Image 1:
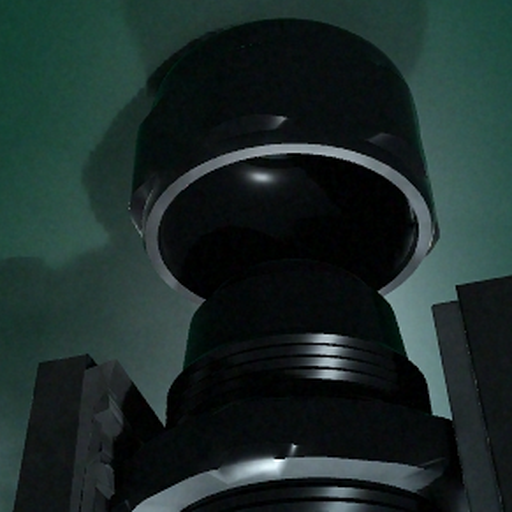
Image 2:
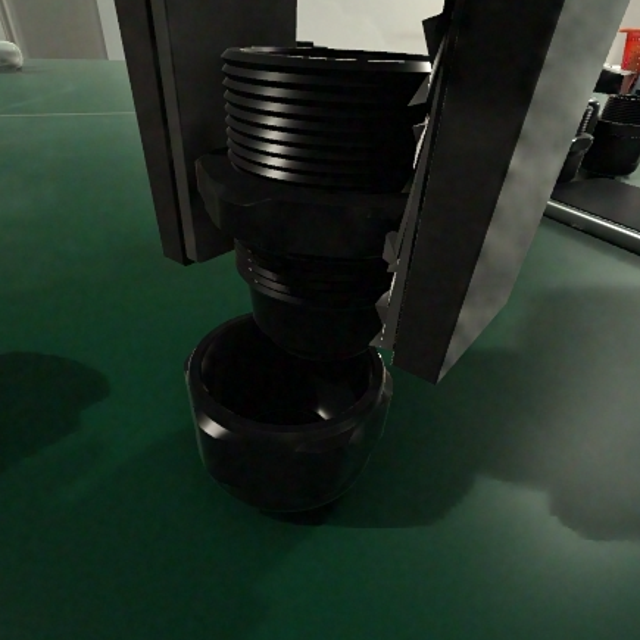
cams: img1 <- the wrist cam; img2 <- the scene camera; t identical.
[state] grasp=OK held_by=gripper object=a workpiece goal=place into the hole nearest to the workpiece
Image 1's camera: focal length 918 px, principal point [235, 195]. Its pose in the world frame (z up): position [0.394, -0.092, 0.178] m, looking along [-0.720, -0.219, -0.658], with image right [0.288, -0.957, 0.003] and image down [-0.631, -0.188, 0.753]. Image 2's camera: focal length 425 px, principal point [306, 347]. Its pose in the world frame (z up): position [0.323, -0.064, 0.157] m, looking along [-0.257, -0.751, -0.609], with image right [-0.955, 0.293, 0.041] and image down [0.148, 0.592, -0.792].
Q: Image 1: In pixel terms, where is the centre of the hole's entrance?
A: [287, 243]

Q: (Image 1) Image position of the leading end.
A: [290, 303]

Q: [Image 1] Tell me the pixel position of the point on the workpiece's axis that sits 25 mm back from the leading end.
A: [301, 480]

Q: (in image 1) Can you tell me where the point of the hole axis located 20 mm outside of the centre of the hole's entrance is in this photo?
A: [294, 378]

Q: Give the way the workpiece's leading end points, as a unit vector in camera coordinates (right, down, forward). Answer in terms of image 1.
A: [-0.01, -0.75, 0.66]

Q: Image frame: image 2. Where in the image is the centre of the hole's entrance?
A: [287, 359]

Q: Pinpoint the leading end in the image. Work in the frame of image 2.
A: [322, 329]

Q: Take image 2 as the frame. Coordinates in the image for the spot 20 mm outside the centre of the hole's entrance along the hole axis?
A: [289, 266]

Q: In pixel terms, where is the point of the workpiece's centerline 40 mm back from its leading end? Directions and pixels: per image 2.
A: [339, 100]

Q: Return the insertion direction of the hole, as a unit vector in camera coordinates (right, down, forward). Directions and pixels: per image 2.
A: [-0.04, 0.79, 0.61]

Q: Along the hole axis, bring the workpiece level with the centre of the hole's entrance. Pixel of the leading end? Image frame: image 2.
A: [321, 344]

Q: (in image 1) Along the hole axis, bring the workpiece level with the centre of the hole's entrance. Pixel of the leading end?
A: [289, 281]

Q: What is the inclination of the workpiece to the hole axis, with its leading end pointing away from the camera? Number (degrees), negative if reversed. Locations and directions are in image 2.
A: -1

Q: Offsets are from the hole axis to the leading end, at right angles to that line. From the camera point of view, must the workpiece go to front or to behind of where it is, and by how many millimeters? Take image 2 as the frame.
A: To front, 5.4 mm

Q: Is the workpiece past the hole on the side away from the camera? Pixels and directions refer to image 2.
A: Yes

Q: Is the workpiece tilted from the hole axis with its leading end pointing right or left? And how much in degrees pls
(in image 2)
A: 0°
